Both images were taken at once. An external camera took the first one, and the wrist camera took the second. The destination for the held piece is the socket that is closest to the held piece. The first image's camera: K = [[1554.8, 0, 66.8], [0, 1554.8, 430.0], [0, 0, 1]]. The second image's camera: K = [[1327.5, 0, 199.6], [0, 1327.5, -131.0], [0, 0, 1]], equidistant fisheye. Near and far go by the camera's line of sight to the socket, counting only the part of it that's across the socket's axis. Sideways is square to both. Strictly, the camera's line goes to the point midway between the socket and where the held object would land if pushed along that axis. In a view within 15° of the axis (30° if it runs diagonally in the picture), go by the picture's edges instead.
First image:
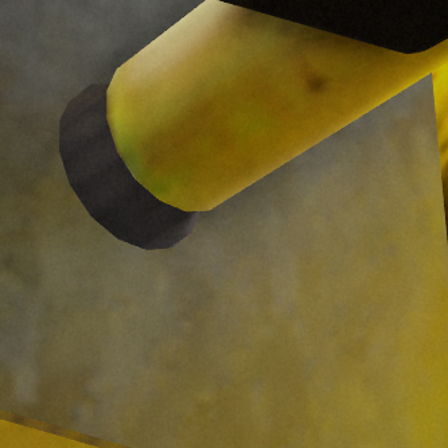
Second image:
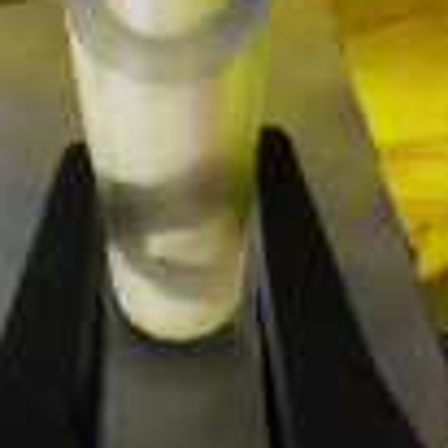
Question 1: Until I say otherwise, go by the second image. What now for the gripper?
It's lined up and straight, so slide it straight in.
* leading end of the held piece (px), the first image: (168, 136)
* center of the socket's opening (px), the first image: (132, 165)
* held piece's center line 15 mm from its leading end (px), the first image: (269, 66)
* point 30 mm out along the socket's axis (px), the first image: (334, 24)
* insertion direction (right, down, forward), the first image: [-0.59, 0.30, 0.75]
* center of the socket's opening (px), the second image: (180, 291)
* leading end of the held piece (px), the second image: (179, 279)
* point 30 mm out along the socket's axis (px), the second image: (181, 218)
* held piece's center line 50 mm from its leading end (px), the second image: (173, 126)
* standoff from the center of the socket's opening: 6.3 mm
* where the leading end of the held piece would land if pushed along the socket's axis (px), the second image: (179, 292)
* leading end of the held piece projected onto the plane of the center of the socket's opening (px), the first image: (130, 163)
